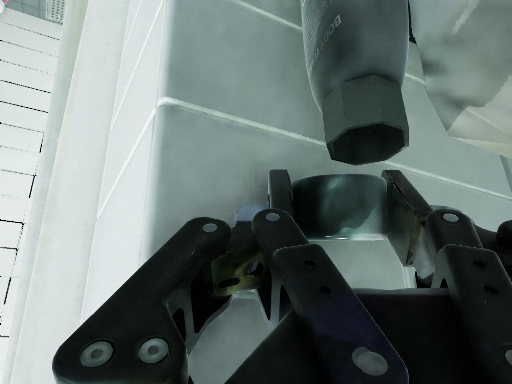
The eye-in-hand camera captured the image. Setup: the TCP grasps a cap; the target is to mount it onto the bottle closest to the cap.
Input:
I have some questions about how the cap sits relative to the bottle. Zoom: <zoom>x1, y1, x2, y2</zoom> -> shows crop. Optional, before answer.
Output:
<zoom>240, 30, 480, 270</zoom>
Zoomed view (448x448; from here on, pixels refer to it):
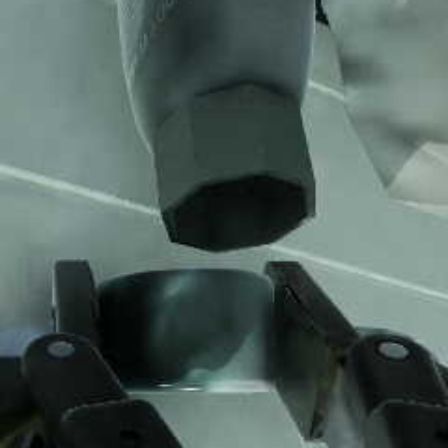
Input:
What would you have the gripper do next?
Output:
Swing the cap's back end 6 deg right and 18 deg towards the camera, pivoting on its leading end. Shift the cap 12.9 mm right and 6.6 mm towards the camera. Then slide it straight on.
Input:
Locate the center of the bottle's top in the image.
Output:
(239, 215)
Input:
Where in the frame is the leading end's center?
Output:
(182, 279)
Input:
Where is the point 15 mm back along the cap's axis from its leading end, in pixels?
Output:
(184, 351)
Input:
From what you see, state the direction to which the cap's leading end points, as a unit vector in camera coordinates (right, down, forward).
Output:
[-0.01, -0.99, 0.10]
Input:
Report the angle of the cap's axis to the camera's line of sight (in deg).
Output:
83
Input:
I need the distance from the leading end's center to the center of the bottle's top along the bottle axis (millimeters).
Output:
9.1
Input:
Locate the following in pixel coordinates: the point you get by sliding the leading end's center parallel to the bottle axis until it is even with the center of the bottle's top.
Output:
(177, 241)
